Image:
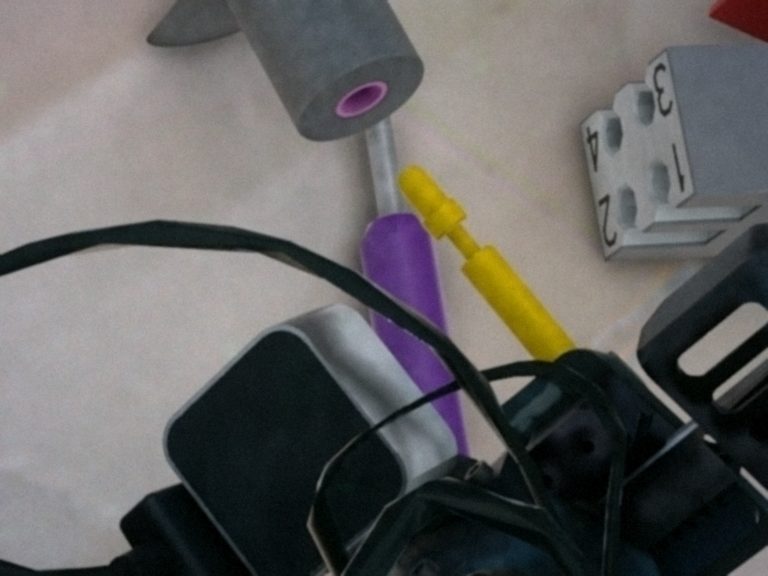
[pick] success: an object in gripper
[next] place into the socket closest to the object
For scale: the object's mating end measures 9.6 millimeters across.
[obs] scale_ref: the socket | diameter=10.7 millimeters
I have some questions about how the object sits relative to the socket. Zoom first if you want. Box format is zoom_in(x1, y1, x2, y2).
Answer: zoom_in(250, 0, 570, 320)
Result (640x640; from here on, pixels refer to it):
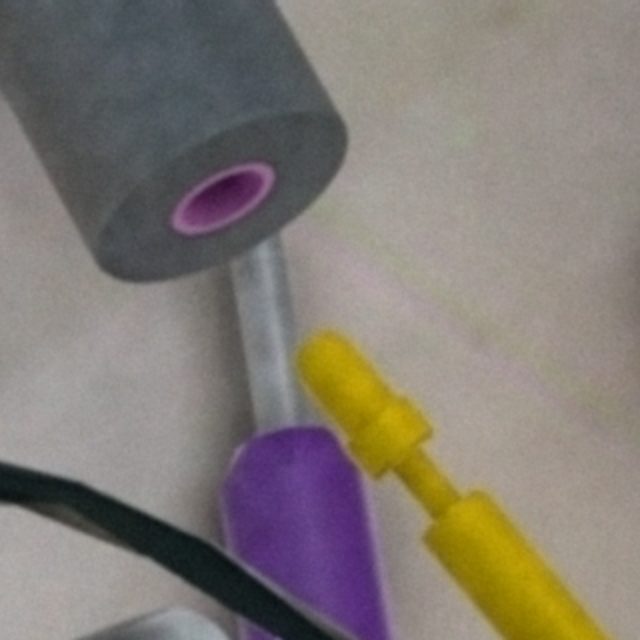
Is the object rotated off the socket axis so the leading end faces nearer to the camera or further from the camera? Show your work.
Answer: If it were straight, the object would be seen about 67° from end-on
It's seen about 84° from end-on
Its tail end leans 84 - 67 = 17° further from the camera, so its leading end points nearer to the camera
Answer: Nearer
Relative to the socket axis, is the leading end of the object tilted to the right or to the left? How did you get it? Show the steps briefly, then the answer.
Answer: Leading end at (309, 342)
30 mm back along its center line: (474, 541)
If it were straight, that would be at (428, 553)
The difference has a component of 46.7 px to the right
At about 8.71 px/mm, that's 46.7 / 8.71 = 5.4 mm
Its tail end leans asin(5.4 / 30) = 10° that way, so its leading end points to the left
Answer: Left
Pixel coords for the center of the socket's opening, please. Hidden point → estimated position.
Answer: (223, 198)
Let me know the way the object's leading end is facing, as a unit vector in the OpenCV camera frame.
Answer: [-0.63, -0.77, 0.07]
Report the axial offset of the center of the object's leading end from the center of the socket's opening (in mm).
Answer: 20.6
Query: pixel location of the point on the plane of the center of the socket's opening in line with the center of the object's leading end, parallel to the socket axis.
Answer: (230, 201)
